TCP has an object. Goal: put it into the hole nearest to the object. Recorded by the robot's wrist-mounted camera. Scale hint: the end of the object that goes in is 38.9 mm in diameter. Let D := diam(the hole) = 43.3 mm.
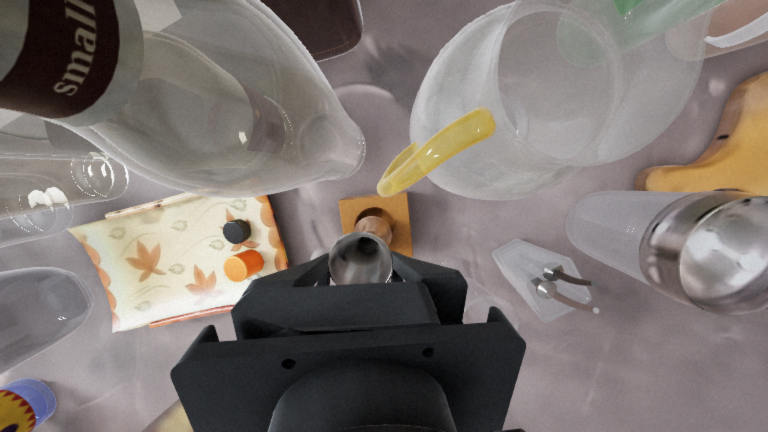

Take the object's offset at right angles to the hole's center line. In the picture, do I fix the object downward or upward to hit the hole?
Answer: Fix it upward in the picture.
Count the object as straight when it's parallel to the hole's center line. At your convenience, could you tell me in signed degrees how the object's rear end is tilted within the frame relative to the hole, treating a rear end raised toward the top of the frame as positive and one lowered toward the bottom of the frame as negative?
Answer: +2°
